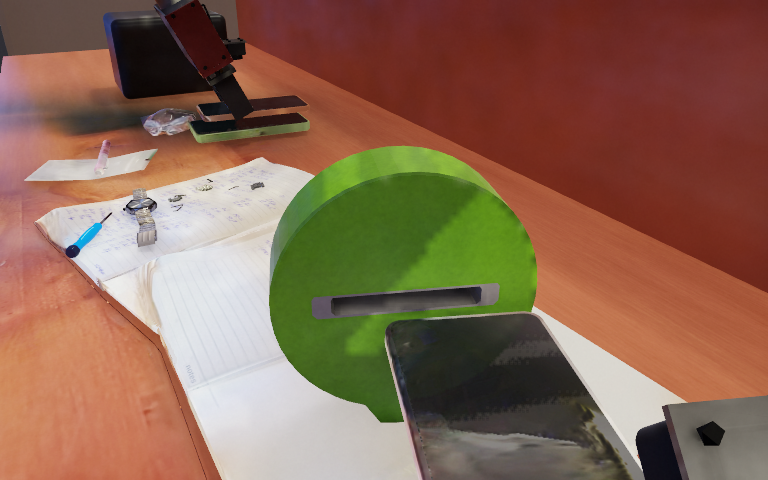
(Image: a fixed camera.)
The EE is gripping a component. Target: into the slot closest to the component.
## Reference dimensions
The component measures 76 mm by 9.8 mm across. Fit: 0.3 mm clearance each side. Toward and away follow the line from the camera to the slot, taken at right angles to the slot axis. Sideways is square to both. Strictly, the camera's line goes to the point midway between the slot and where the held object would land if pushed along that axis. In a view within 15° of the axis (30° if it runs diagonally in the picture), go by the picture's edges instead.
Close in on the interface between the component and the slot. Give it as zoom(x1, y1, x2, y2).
zoom(180, 40, 620, 480)
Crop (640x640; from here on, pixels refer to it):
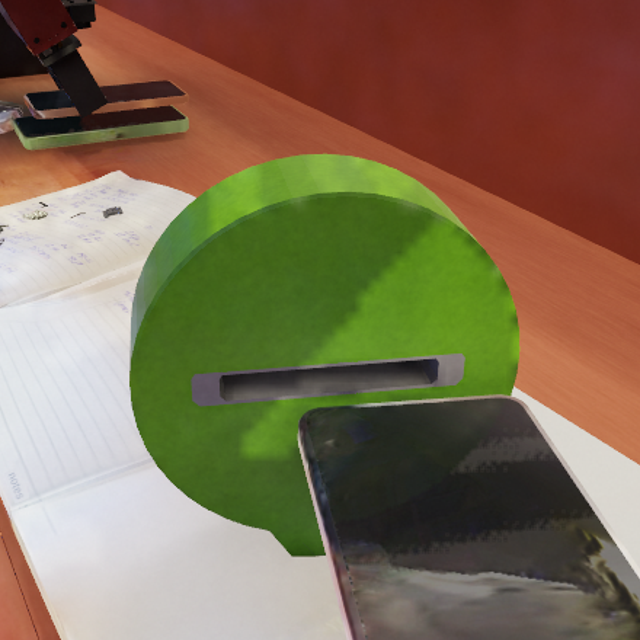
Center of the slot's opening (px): (330, 379)
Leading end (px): (408, 411)
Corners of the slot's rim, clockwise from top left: (219, 375), (439, 358), (437, 383), (220, 401)
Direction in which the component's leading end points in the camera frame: [-0.14, -0.43, 0.89]
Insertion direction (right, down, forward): [-0.16, -0.44, 0.89]
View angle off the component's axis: 37 degrees
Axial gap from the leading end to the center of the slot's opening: 20.2 mm
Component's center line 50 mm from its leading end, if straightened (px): (456, 510)
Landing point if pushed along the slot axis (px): (393, 378)
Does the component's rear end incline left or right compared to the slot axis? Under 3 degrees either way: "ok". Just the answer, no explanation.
ok
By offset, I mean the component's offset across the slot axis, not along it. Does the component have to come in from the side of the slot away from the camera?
Yes
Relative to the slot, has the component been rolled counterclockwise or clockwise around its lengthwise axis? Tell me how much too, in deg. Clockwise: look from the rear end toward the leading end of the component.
Clockwise, 1 degree
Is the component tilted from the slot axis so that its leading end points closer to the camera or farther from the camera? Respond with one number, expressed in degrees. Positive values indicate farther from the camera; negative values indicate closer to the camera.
1
